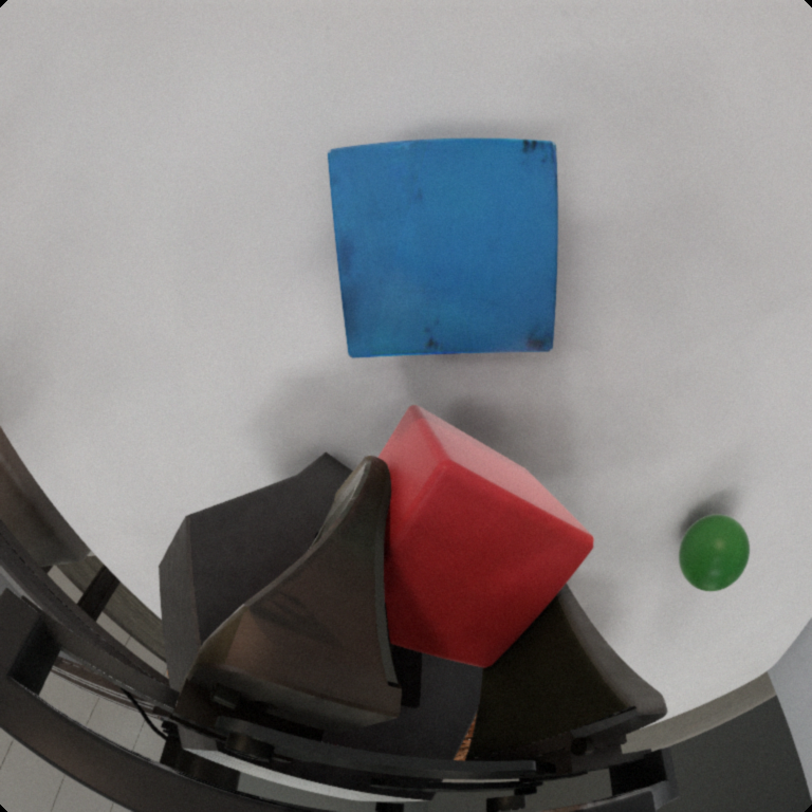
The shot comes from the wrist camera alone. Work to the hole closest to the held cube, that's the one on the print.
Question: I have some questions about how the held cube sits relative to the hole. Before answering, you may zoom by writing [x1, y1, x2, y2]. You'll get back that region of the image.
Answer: [180, 362, 630, 812]
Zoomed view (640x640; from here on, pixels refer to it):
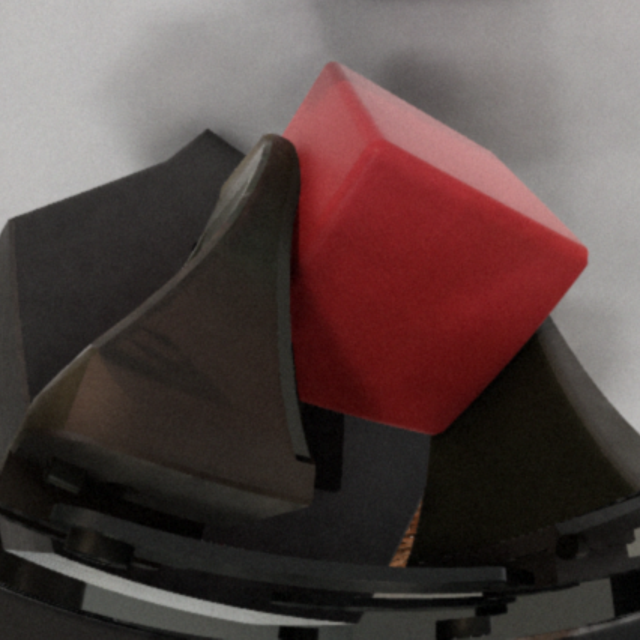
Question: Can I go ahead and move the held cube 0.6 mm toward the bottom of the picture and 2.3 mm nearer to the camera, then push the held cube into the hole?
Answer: Not yet. Tilt the held cube's tail end 17 degrees toward the bottom of the picture and 8 degrees nearer to the camera, pivoting on its leading end. Then make that move, and guide it straight in.
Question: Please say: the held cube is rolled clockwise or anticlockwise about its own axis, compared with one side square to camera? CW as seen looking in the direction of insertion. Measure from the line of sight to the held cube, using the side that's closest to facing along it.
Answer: anticlockwise
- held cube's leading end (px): [320, 332]
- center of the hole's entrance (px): [263, 367]
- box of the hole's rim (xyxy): [138, 238, 348, 495]
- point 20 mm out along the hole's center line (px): [318, 336]
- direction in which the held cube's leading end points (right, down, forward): [-0.53, 0.84, 0.15]
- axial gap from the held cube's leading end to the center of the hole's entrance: 19.3 mm
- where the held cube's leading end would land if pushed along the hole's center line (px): [268, 362]
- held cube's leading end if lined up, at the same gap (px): [316, 338]
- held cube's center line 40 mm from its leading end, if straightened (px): [462, 240]
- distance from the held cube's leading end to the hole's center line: 2.4 mm
